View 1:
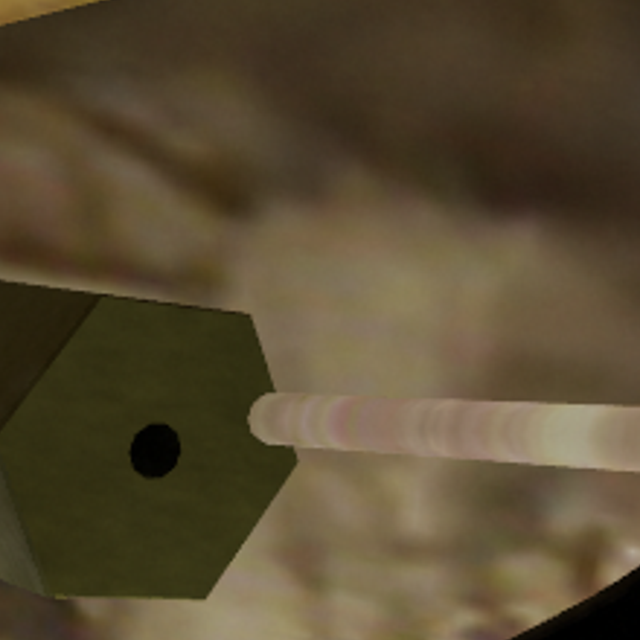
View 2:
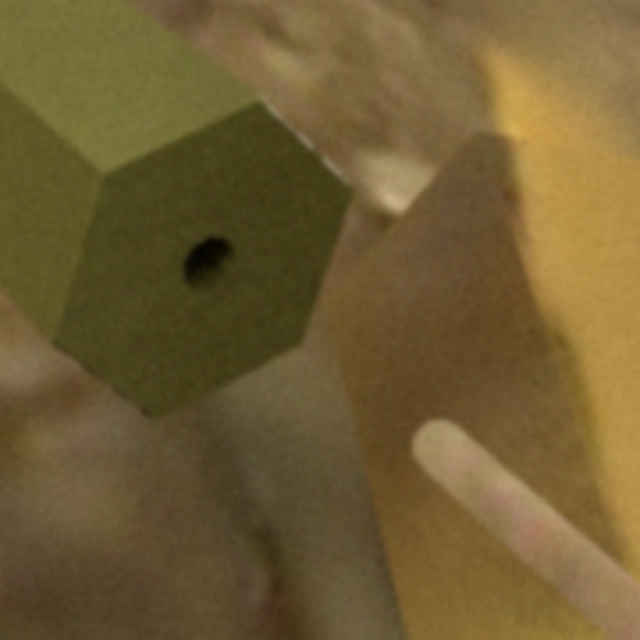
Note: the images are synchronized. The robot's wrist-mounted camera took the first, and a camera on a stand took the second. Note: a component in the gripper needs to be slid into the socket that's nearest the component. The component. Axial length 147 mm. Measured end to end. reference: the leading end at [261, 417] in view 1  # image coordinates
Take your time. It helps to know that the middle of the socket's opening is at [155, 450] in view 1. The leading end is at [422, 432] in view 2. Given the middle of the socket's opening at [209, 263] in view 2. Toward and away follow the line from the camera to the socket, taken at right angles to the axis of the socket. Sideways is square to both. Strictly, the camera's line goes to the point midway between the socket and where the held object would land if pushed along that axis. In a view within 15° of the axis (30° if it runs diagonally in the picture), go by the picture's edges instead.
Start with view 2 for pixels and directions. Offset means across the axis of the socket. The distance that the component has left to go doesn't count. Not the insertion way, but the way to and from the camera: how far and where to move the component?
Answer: 6.2 mm closer to the camera

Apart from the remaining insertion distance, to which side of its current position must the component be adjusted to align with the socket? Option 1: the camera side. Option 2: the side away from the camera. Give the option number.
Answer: 1

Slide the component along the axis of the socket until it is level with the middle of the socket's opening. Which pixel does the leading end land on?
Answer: [258, 290]

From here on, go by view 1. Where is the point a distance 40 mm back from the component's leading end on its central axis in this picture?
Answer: [589, 436]

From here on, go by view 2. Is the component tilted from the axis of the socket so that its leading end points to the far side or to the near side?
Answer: near side

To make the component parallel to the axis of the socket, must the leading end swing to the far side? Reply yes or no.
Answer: yes

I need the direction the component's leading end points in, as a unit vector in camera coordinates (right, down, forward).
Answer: [-0.56, -0.40, 0.73]

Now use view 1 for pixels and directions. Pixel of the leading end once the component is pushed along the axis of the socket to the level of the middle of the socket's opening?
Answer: [122, 389]

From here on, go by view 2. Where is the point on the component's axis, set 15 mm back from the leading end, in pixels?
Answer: [564, 557]

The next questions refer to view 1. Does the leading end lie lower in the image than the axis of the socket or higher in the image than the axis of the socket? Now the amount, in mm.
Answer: higher, 4.4 mm

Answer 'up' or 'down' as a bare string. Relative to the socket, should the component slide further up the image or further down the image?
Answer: down

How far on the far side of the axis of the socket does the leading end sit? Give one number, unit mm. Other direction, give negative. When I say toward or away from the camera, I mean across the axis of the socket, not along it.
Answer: -4.5

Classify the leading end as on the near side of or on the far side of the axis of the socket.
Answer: near side
